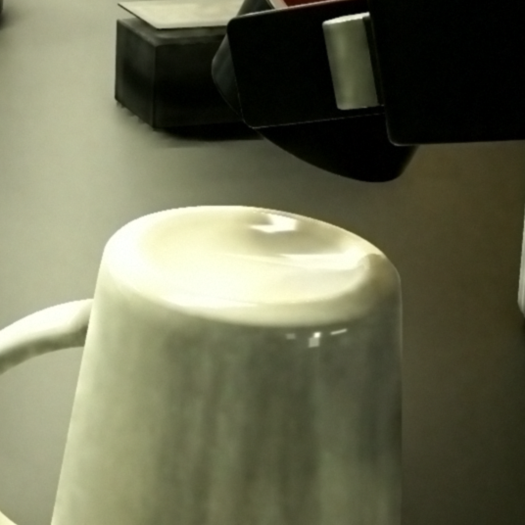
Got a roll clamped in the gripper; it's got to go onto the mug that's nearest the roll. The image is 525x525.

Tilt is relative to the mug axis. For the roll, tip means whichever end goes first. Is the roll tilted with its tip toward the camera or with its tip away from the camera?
It's tilted 6° with its tip away from the camera.

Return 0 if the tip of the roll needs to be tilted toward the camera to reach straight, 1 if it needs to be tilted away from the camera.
0

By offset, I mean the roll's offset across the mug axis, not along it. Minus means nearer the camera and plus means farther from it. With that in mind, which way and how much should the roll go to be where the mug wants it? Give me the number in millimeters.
-27 mm

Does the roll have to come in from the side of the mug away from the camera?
Yes

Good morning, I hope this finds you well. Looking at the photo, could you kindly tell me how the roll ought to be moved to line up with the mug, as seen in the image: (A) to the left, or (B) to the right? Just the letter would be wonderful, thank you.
A

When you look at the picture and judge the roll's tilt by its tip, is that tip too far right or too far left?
The tip is too far left.
